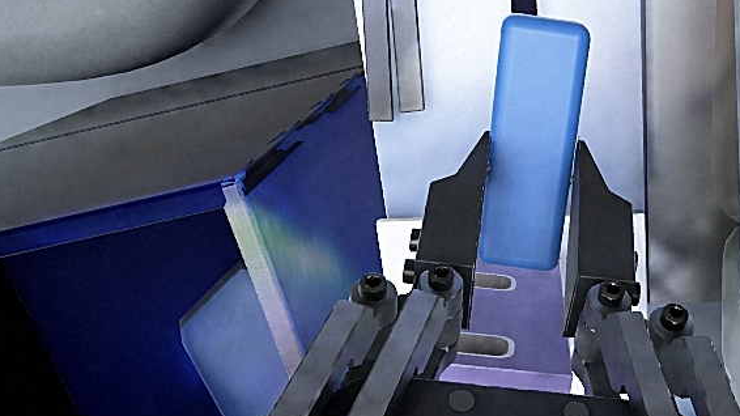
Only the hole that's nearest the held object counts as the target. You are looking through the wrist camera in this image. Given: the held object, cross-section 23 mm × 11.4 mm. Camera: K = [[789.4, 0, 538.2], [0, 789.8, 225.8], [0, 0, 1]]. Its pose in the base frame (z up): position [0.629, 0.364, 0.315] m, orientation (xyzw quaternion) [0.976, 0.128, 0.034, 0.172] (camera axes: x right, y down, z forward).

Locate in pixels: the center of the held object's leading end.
(517, 264)
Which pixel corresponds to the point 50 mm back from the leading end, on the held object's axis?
(539, 88)
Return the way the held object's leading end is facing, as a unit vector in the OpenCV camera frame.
[-0.13, 0.94, 0.33]
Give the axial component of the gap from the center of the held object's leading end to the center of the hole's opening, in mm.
31.6 mm
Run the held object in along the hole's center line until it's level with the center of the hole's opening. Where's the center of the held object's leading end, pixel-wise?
(505, 362)
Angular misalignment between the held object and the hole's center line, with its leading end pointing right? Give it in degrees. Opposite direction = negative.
0
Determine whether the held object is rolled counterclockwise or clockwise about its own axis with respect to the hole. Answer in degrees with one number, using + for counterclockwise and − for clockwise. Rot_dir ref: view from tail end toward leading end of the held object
1
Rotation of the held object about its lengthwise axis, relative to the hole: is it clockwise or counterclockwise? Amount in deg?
counterclockwise, 1 degree
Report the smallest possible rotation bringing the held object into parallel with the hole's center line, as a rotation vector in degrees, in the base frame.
[1, 0, 0]
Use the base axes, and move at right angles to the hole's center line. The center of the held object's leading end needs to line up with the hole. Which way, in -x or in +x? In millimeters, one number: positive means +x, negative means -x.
-11.0
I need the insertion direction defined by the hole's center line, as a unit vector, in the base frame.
[0.14, -0.99, 0.00]
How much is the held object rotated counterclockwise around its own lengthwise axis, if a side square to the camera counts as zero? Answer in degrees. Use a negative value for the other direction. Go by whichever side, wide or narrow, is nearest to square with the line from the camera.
3
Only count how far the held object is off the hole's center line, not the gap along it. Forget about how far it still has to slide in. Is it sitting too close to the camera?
Yes
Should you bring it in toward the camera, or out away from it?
Out away from it
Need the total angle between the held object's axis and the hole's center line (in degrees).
1 degree
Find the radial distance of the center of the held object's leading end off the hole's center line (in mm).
14.7 mm
